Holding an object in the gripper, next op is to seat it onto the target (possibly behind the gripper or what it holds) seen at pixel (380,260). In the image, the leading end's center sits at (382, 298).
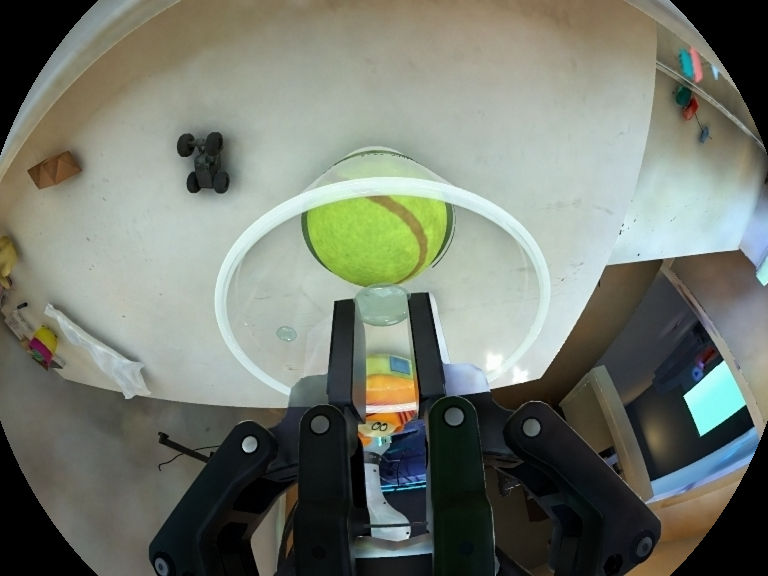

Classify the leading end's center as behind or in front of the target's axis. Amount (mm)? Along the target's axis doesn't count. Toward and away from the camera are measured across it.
Behind, 3.7 mm

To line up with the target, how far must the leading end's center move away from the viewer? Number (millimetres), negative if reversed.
-3.7

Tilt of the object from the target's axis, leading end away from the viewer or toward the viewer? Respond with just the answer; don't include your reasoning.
Toward

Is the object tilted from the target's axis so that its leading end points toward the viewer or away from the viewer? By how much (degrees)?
Toward, 8°

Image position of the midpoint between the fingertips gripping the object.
(384, 314)

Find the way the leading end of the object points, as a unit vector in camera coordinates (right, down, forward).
[-0.05, -0.78, 0.62]

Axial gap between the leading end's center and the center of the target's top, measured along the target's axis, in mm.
16.4 mm

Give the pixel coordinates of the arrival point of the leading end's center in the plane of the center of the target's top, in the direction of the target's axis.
(380, 268)
